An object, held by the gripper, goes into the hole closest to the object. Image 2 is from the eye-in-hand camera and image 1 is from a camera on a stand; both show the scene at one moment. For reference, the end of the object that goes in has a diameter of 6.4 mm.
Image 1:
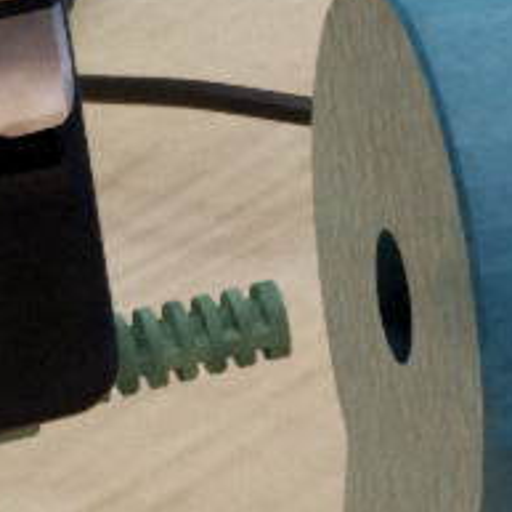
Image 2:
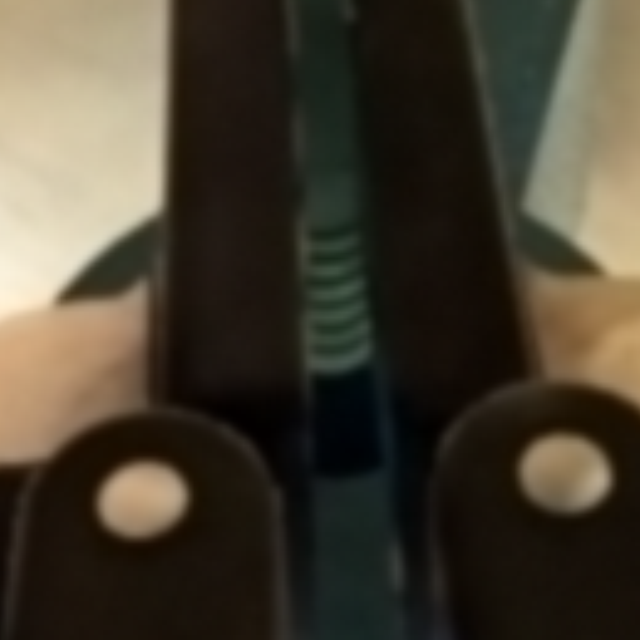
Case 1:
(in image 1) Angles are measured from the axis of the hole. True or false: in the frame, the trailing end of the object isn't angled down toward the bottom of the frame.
False
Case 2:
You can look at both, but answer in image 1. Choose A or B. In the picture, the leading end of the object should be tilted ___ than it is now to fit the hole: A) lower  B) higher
A
